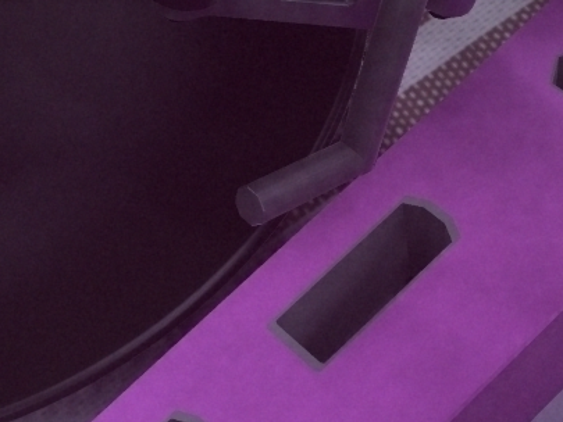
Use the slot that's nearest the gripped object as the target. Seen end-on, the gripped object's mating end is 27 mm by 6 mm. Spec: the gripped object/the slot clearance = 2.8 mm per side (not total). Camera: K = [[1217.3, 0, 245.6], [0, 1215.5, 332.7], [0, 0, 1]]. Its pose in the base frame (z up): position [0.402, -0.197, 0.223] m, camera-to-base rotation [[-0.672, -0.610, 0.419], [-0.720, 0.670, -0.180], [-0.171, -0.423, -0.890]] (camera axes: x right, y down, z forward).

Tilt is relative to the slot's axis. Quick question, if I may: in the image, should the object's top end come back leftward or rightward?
It should come back 22.2° leftward.
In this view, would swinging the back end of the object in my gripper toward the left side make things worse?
No
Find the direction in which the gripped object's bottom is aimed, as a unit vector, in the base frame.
[0.00, 0.46, -0.89]
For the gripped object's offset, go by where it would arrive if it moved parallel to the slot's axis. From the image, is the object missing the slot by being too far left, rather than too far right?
Yes
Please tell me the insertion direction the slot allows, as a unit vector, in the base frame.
[0.00, 0.00, -1.00]
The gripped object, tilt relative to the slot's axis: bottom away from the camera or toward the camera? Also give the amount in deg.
Toward, 16.3°
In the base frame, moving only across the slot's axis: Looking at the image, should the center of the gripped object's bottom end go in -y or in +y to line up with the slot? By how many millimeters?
-y, 2 mm
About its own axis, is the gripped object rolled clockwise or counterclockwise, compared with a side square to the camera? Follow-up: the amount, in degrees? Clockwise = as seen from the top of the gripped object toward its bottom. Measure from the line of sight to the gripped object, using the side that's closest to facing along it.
Clockwise, 35.0°
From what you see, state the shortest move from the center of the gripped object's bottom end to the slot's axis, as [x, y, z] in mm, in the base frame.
[-8.9, -1.9, 0.0]
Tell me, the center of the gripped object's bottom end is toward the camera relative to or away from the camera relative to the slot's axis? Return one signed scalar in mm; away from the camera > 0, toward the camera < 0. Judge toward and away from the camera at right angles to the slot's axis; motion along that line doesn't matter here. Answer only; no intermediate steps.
+6
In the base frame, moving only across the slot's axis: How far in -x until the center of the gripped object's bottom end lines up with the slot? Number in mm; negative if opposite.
+9
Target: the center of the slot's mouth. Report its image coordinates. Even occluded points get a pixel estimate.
(367, 278)
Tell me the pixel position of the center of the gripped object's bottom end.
(307, 191)
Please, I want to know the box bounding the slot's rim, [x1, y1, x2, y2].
[279, 203, 449, 363]
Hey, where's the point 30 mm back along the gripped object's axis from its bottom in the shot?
(353, 26)
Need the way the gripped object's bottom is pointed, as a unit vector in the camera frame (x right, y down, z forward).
[-0.18, 0.68, 0.71]
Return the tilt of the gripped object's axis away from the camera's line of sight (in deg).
52.0°
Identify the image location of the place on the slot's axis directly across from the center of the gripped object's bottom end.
(356, 216)
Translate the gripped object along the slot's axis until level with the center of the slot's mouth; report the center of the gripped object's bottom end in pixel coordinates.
(322, 255)
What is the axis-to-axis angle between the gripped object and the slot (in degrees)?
27.3°
